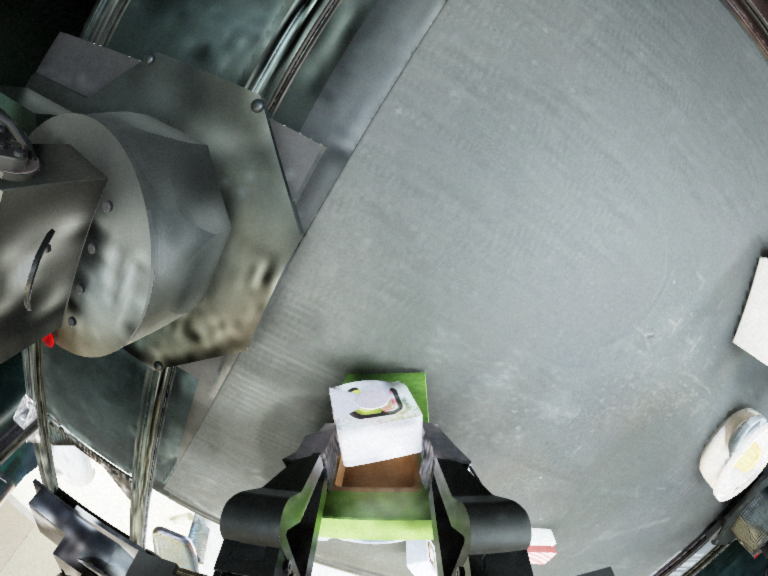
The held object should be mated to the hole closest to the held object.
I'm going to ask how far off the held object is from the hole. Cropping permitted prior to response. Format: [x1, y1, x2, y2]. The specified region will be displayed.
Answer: [300, 370, 450, 520]
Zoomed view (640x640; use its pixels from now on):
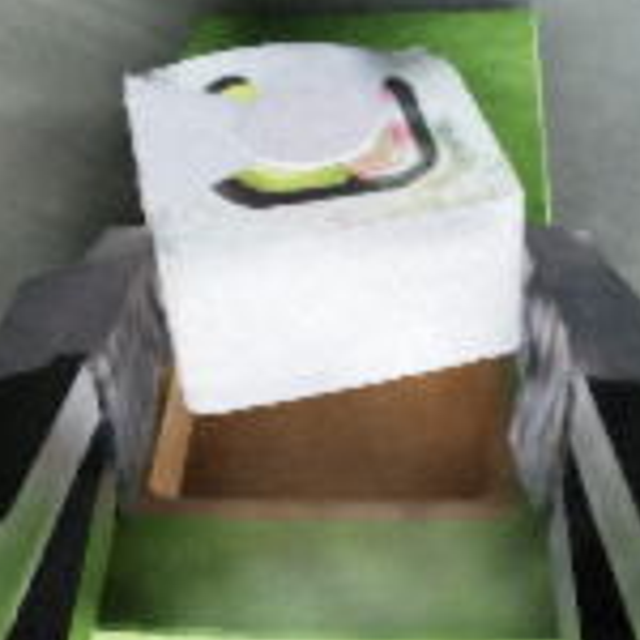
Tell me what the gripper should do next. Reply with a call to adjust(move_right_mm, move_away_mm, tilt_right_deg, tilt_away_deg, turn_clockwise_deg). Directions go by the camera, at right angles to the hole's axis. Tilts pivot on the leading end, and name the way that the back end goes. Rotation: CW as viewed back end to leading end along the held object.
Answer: adjust(-0.2, -0.1, 0, 0, 17)
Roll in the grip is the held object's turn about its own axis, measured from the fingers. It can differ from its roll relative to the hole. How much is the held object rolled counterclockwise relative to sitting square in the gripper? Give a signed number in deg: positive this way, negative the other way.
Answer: 14
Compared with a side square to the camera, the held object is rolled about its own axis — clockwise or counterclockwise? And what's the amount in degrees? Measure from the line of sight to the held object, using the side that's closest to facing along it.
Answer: 9° counterclockwise
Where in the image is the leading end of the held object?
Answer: [321, 278]
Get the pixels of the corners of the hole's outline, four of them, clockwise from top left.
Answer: [196, 274], [487, 272], [490, 500], [147, 495]
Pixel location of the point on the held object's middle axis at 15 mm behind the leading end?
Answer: [312, 177]
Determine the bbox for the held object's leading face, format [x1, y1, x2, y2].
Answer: [143, 157, 527, 420]
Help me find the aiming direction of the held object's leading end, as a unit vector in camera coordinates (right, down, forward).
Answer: [0.06, 0.95, 0.30]
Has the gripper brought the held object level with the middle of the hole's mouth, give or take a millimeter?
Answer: no
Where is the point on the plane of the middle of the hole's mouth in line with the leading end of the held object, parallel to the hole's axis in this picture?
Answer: [331, 379]
